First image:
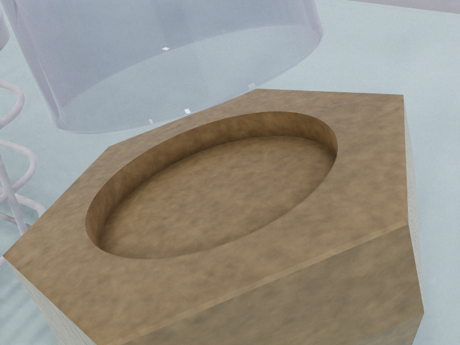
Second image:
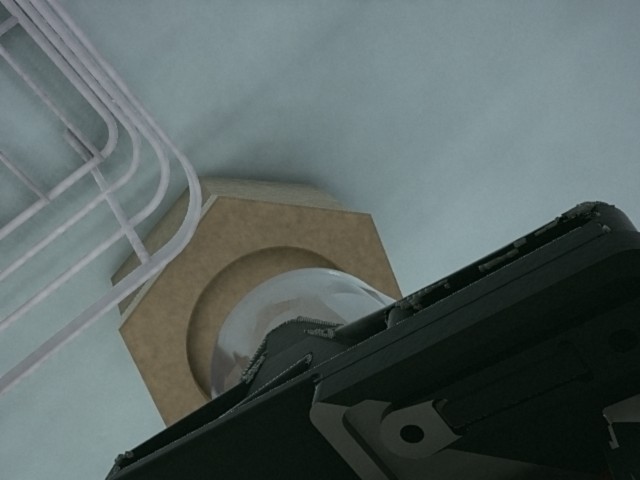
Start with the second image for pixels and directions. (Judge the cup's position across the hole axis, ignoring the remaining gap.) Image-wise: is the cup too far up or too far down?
Too far down

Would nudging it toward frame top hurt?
No

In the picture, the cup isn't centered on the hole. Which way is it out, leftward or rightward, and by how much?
Rightward, 4.4 mm
